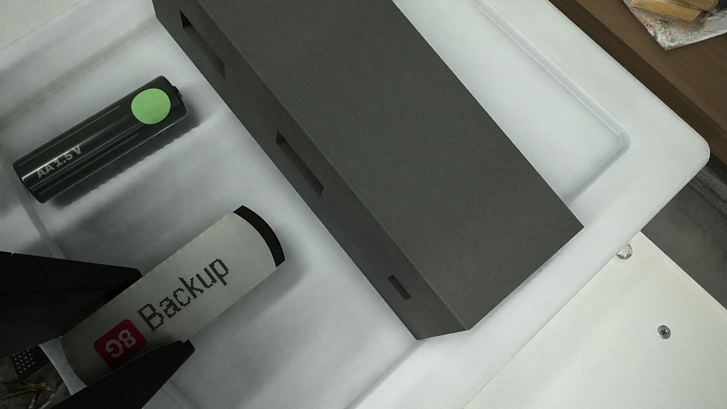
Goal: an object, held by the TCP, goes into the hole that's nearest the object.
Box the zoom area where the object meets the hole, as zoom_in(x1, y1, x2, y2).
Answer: zoom_in(20, 9, 420, 409)
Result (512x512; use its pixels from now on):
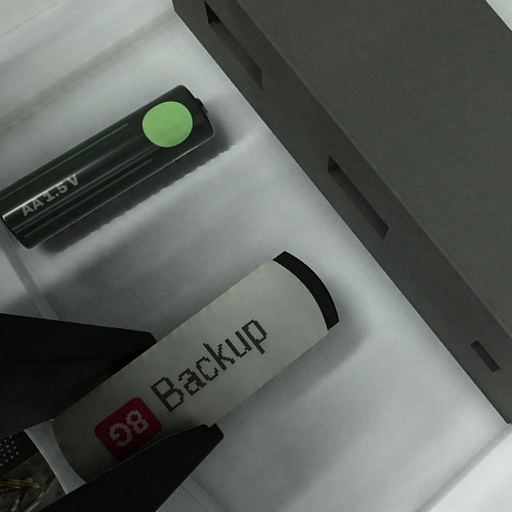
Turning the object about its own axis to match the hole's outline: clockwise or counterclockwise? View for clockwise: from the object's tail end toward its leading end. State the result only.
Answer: counterclockwise
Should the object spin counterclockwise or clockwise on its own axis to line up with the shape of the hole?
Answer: counterclockwise
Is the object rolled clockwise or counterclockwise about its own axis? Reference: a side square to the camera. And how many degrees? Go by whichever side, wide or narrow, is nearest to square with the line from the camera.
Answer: clockwise, 1°
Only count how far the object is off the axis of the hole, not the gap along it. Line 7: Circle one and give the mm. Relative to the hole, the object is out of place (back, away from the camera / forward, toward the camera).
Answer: Back, away from the camera, 2.1 mm
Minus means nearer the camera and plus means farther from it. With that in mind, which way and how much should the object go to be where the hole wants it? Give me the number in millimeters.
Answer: -2.1 mm
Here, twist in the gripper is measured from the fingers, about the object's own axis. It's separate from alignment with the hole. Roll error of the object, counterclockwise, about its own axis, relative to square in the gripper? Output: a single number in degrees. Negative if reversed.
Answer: -17
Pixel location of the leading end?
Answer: (318, 281)
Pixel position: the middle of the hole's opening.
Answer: (357, 198)
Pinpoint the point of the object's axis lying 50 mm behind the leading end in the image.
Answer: (109, 441)
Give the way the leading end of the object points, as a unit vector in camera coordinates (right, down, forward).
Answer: [0.75, -0.60, 0.29]
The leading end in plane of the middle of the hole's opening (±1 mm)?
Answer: no
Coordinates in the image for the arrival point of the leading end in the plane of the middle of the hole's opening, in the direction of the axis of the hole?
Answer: (380, 234)
